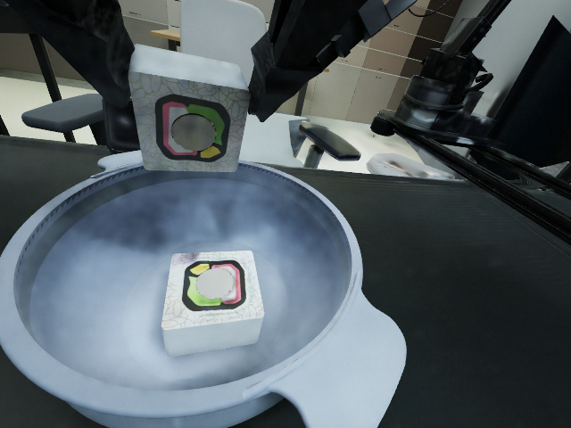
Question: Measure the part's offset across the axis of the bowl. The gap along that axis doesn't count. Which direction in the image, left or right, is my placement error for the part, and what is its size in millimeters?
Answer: Left, 8.6 mm

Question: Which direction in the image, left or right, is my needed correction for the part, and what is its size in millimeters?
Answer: Right, 8.6 mm

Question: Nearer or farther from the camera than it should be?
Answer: farther

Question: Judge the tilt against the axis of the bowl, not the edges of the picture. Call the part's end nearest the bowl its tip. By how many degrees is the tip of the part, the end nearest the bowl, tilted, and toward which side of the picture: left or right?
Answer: 3° to the left

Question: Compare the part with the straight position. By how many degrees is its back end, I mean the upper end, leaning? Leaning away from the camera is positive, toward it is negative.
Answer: -14°

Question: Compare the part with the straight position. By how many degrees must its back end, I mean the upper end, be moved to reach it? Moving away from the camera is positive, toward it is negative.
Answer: +14°

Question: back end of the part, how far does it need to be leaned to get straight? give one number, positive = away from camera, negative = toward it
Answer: +14°

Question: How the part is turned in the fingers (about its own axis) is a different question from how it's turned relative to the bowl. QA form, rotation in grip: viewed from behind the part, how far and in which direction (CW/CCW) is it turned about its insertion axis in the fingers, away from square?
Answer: 8° CCW

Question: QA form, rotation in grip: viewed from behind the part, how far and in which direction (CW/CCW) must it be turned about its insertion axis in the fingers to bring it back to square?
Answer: 8° CW

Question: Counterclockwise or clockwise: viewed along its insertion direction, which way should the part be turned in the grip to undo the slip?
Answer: It should be turned clockwise in the grip.
